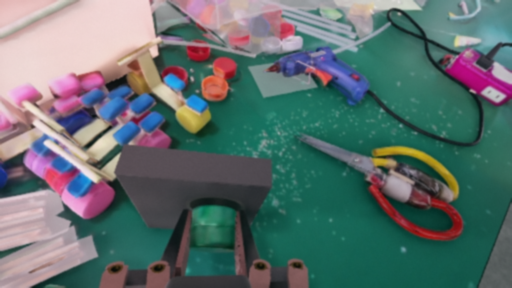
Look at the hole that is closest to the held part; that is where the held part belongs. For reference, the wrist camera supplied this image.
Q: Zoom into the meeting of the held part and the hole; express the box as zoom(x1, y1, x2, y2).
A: zoom(150, 160, 260, 270)
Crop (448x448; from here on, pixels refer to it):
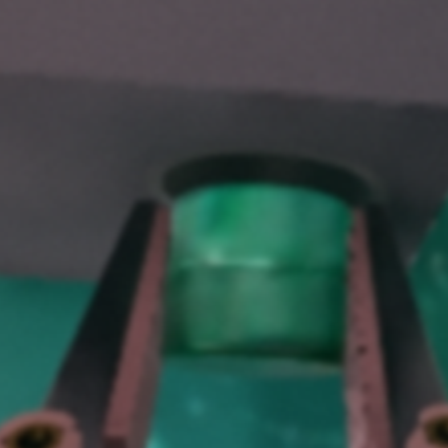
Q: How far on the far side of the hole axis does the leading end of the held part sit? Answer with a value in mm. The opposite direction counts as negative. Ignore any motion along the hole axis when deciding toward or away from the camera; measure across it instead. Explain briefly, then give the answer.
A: Leading end at [264, 206], hole at [268, 191]
Gap along the axis ≈ 2.6 mm
Pushed straight in, it lands at [266, 191]
Its miss has a component of 0.0 px to the near side
Scale that way ≈ 1.92 px/mm
Offset = 0.0 / 1.92 = 0.0 mm
Answer: 0.0
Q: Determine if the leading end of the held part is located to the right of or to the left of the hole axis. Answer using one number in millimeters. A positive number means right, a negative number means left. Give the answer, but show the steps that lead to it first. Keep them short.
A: Leading end at [264, 206], hole at [268, 191]
Gap along the axis ≈ 2.6 mm
Pushed straight in, it lands at [266, 191]
Its miss has a component of 2.3 px left
Scale that way ≈ 5.68 px/mm
Offset = 2.3 / 5.68 = 0.4 mm
Answer: -0.4
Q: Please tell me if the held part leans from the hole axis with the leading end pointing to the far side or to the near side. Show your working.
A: If it were straight, the held part would be seen about 71° from end-on
It's seen about 76° from end-on
Its rear end leans 76 - 71 = 5° to the far side, so its leading end points to the near side
Answer: Near side
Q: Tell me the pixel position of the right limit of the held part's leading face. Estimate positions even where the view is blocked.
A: [353, 211]
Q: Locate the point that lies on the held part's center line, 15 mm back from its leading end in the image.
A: [255, 294]
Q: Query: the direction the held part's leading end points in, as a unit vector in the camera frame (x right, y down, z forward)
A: [0.02, -0.87, 0.49]
